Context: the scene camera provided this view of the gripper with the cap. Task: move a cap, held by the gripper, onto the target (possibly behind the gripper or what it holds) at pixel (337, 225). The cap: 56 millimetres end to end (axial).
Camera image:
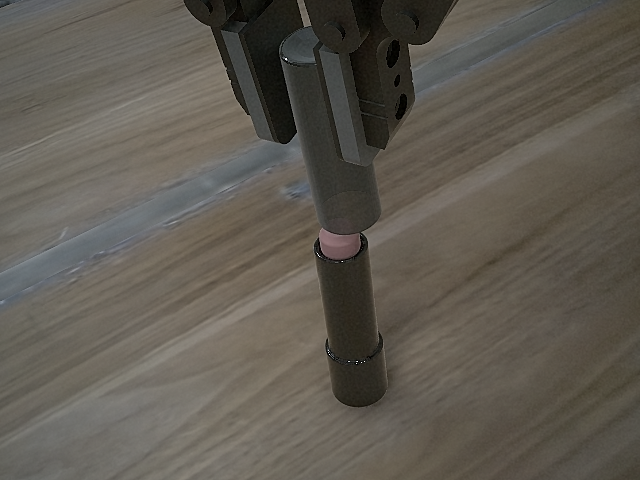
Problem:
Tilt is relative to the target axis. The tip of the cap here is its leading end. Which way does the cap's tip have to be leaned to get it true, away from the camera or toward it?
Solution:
Toward
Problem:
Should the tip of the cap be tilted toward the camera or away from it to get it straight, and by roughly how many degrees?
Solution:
Toward the camera, 5°
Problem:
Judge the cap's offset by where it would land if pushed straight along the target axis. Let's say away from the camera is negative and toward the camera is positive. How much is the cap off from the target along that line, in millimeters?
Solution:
-2.1 mm
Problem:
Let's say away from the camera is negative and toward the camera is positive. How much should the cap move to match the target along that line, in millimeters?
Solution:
+2.1 mm
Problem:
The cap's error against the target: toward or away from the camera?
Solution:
Away
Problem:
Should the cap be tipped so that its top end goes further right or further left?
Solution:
right
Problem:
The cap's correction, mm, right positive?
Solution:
-3.7 mm
